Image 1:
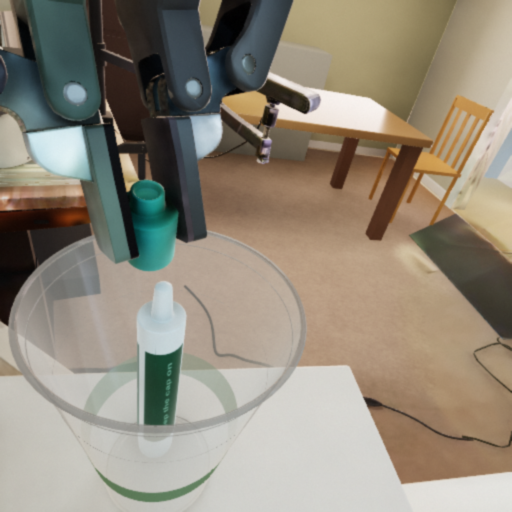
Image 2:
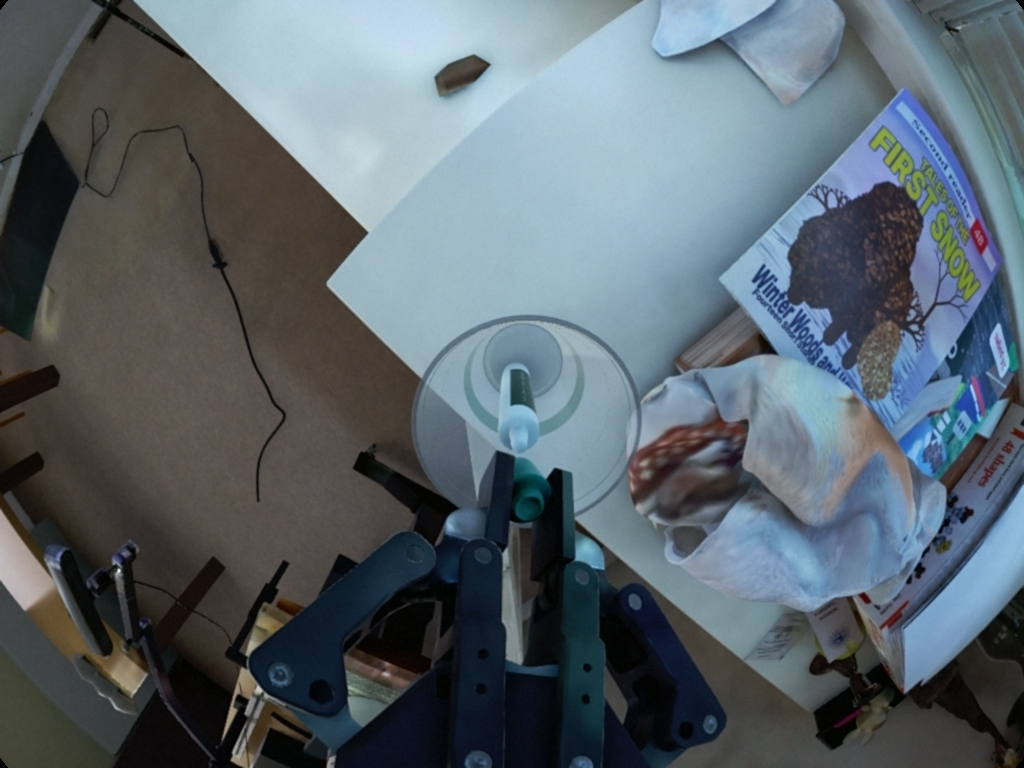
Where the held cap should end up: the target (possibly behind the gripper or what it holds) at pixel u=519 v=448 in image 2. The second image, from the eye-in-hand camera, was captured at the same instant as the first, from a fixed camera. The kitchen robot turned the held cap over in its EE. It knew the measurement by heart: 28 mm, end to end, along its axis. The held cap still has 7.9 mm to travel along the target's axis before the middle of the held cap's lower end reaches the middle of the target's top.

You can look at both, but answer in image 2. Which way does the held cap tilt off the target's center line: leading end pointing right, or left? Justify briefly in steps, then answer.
Leading end at (515, 478)
20 mm back along its center line: (525, 498)
If it were straight, that would be at (515, 505)
The difference has a component of 10.2 px right
At about 2.84 px/mm, that's 10.2 / 2.84 = 3.6 mm
Its back end leans asin(3.6 / 20) = 10° that way, so its leading end points left
Final answer: Left
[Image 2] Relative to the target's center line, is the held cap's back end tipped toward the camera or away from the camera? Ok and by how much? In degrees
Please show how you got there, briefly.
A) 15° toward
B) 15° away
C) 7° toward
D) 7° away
Leading end at (515, 478)
20 mm back along its center line: (525, 498)
If it were straight, that would be at (515, 505)
The difference has a component of 6.2 px toward the camera
At about 2.36 px/mm, that's 6.2 / 2.36 = 2.6 mm
Its back end leans asin(2.6 / 20) = 7° that way, so its leading end points away from the camera
Final answer: C
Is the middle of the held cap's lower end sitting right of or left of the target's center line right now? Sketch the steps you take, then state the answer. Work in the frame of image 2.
Leading end at (515, 478), target at (519, 448)
Gap along the axis ≈ 7.9 mm
Pushed straight on, it lands at (515, 468)
Its miss has a component of 4.2 px left
Scale that way ≈ 2.47 px/mm
Offset = 4.2 / 2.47 = 1.7 mm
Final answer: Left
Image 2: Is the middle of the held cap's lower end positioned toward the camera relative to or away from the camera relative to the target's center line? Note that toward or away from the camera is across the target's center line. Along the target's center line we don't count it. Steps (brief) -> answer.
Image 2: leading end at (515, 478), target at (519, 448)
Image 1: leading end at (149, 251), target at (163, 283)
Let g be the gap along the axis, d the offset away from image 2's camera, and s the offset to the right in image 2
s ≈ -1.7 mm
In image 2 it looks 11.5 mm out along the axis: 0.44 g + 0.9 d + 0.01 s = 11.5
In image 1 it looks 10.8 mm out along the axis: 0.76 g + 0.44 d - 0.48 s = 10.8
Solving: g = 8.0 mm, d = 8.9 mm
Final answer: Away
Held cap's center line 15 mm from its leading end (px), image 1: (148, 220)
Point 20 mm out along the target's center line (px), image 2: (519, 472)
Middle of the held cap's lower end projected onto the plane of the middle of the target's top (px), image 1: (148, 269)
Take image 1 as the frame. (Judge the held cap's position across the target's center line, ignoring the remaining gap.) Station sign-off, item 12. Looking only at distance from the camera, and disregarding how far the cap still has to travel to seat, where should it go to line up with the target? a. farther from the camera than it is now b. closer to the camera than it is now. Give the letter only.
b
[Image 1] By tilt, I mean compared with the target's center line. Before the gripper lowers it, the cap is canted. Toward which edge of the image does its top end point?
Left
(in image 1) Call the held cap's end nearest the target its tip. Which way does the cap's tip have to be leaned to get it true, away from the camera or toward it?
Toward
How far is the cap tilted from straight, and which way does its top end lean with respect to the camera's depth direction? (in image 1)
13 degrees, top end toward the camera
